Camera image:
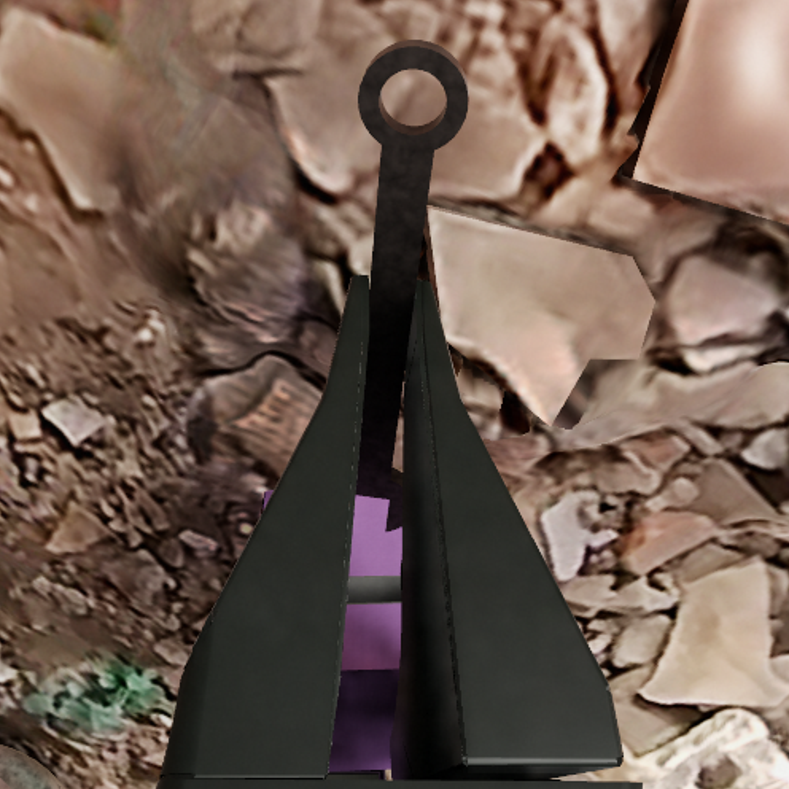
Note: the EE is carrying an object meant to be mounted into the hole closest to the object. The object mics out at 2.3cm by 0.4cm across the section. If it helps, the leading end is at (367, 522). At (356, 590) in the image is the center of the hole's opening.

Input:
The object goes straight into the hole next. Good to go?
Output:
Not yet. Tilt the object's rear end 3 degrees left and 13 degrees to the far side, pivoting on its leading end. Twist it 8 degrees counterclockwise, as seen from its rear end. Shift the object 2.4 mm left. Then push it straight in.
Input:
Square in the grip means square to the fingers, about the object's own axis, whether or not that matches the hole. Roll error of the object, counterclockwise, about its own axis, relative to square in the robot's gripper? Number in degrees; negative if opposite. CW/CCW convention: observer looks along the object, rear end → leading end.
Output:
-7
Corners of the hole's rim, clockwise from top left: (306, 578), (405, 576), (408, 601), (305, 604)
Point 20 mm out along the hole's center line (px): (357, 532)
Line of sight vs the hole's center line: 44 degrees
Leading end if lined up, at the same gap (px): (357, 523)
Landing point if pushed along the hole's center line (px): (365, 589)
